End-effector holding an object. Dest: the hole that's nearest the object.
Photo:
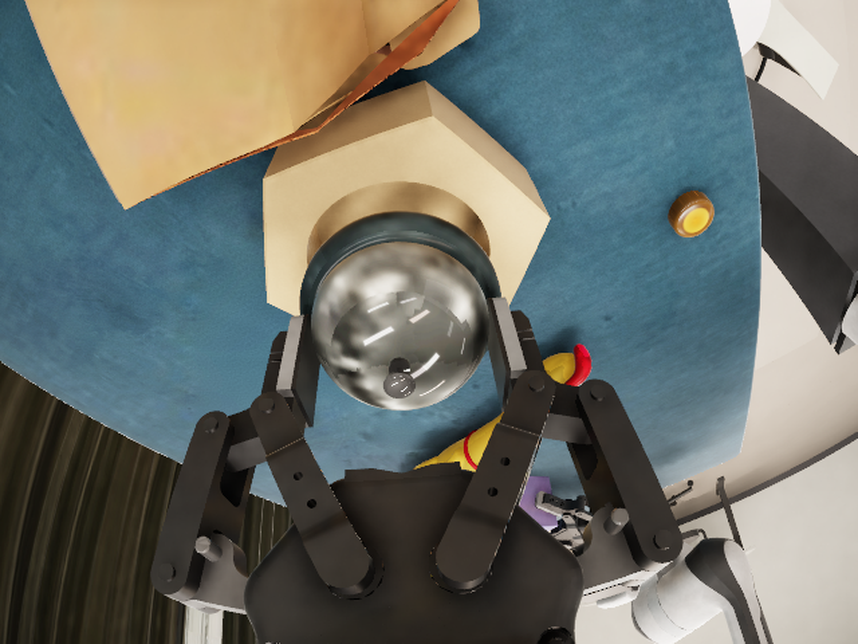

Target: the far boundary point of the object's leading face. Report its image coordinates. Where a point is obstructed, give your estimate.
[403, 389]
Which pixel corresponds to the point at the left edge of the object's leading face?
[301, 311]
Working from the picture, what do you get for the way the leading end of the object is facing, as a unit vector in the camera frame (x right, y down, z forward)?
[-0.05, -0.48, 0.88]
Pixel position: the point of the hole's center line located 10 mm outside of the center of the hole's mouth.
[399, 276]
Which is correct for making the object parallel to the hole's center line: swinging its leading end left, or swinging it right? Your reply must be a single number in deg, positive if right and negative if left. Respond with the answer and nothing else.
-1.4
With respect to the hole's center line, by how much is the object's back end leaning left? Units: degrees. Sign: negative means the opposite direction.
+1.4
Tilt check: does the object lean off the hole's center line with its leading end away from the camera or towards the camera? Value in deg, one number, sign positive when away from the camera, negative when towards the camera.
+19.3
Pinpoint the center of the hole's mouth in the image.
[398, 261]
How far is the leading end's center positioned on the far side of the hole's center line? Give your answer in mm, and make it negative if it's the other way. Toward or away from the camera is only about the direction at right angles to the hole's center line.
0.0
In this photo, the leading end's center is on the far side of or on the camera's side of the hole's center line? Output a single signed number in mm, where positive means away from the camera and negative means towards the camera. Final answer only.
0.0
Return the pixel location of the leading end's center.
[400, 308]
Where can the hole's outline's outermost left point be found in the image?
[307, 266]
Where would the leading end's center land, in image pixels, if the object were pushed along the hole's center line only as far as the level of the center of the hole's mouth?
[398, 261]
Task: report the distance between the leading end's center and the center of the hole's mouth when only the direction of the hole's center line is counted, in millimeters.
29.3 mm
